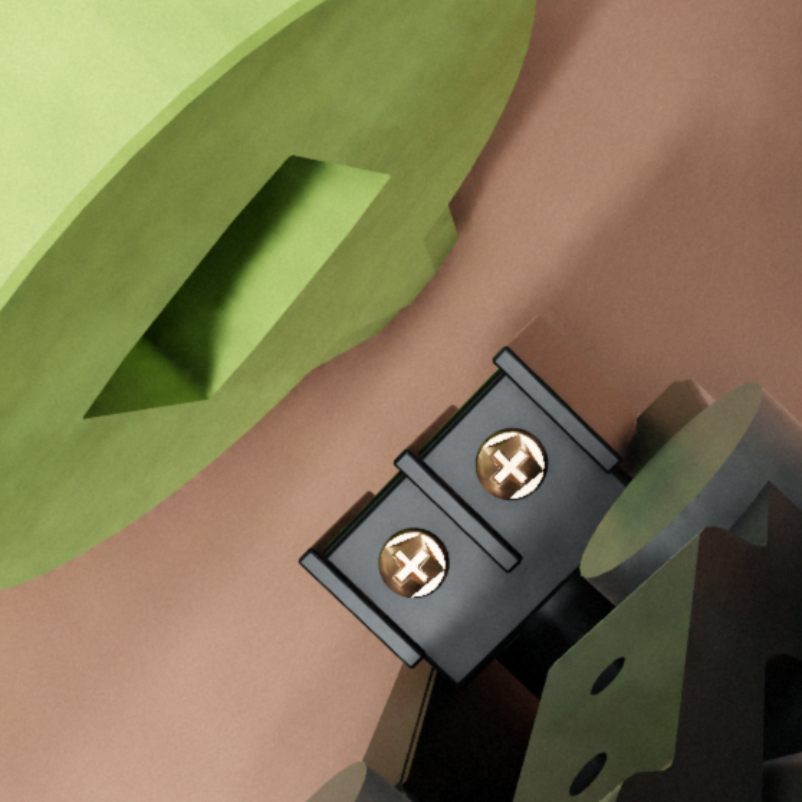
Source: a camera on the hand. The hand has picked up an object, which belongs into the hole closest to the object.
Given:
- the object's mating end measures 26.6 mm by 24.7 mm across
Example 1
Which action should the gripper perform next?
Tilt the object's rear end 9 deg closer to the camera, pivoting on its leading end. Shift the object 0.18 cm down in the image and 0.52 cm closer to the camera. Then guide it straight in.
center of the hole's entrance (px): (245, 289)
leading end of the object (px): (424, 430)
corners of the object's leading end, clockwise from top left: (505, 344), (539, 312), (357, 501), (295, 562)
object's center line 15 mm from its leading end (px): (541, 544)
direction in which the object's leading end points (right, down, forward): [-0.72, -0.69, -0.08]
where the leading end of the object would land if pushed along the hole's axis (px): (271, 287)
